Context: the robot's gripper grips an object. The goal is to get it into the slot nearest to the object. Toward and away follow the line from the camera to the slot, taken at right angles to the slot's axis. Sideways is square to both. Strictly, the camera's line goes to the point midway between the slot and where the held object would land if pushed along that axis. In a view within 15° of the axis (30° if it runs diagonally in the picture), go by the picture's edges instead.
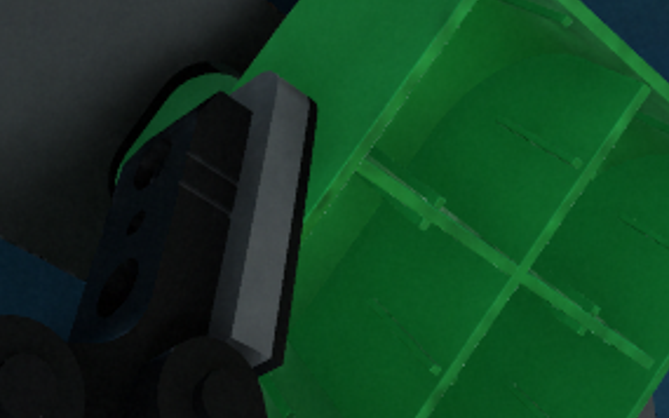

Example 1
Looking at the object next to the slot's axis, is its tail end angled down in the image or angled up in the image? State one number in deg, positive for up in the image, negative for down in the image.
-7
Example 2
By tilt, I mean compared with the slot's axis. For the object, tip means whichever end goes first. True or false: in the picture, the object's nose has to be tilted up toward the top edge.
False
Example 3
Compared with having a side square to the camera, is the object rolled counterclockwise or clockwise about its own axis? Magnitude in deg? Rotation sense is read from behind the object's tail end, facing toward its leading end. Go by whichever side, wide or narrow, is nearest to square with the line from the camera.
13 deg counterclockwise
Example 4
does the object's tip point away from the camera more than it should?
yes
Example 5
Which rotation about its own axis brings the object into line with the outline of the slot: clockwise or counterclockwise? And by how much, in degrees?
2 deg clockwise
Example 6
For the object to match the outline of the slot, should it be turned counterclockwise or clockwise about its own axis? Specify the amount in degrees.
2 deg clockwise
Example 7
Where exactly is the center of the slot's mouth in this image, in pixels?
(271, 202)
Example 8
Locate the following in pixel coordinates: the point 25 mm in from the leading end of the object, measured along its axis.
(342, 271)
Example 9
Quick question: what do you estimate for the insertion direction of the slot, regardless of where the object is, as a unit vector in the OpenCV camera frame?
[-0.60, -0.18, 0.78]
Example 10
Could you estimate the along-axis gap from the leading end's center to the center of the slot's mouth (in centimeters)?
0.52
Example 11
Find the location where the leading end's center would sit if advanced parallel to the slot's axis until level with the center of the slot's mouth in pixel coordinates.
(271, 201)
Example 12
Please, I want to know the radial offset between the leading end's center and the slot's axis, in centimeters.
0.01
